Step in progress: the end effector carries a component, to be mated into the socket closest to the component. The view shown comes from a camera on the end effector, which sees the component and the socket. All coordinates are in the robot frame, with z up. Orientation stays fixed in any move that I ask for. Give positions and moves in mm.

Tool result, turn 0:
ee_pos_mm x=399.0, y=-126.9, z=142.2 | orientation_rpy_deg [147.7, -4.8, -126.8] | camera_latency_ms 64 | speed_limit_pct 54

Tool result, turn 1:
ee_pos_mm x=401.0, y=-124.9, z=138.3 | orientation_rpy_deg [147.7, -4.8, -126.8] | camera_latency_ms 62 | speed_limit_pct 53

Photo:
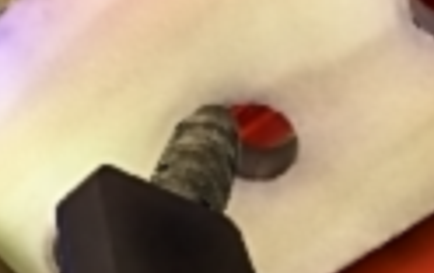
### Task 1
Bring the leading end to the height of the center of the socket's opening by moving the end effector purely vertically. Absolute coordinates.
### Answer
x=401.0, y=-124.9, z=137.4
